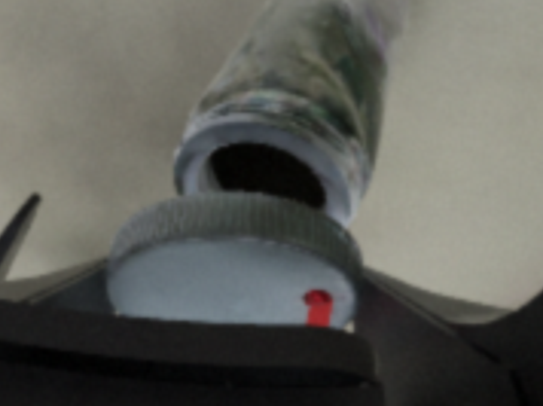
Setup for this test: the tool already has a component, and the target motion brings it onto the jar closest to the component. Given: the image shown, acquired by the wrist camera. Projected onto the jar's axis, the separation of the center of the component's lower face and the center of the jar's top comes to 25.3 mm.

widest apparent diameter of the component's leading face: 251 px
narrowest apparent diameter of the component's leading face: 131 px
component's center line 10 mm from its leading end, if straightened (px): [220, 296]

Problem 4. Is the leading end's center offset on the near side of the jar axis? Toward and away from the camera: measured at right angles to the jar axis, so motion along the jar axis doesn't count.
yes
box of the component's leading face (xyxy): [111, 188, 361, 321]
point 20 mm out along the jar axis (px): [233, 251]
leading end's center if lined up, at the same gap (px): [226, 267]
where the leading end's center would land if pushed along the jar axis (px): [269, 191]
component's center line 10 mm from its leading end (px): [233, 303]

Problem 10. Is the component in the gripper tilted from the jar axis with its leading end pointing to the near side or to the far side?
near side

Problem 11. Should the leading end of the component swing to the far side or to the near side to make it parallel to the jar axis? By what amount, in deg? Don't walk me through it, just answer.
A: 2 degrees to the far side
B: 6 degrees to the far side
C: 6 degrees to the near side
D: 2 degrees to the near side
B
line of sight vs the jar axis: 44 degrees
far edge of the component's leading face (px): [205, 317]

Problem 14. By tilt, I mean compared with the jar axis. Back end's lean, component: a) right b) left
a

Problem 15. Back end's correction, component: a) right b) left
b
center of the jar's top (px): [260, 196]
